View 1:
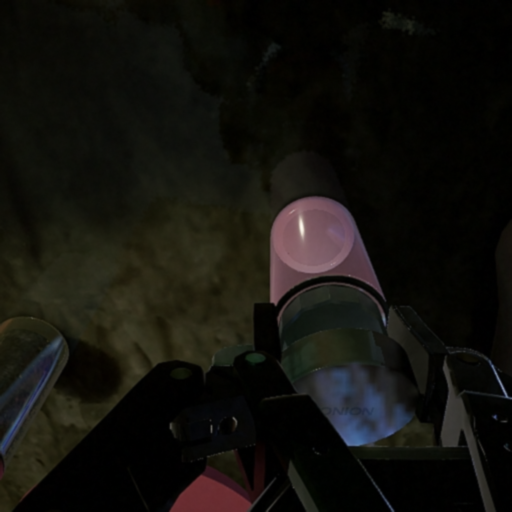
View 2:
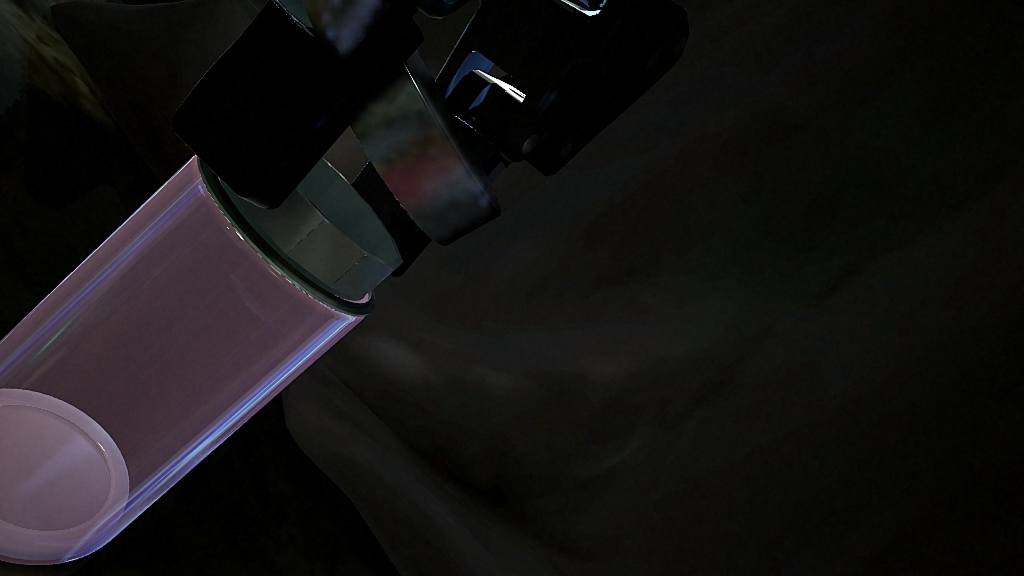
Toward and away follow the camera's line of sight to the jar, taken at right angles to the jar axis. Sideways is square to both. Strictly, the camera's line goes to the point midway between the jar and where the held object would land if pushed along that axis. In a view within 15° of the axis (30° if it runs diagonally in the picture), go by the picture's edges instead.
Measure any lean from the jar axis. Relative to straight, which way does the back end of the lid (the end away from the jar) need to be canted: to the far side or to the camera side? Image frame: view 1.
Camera side
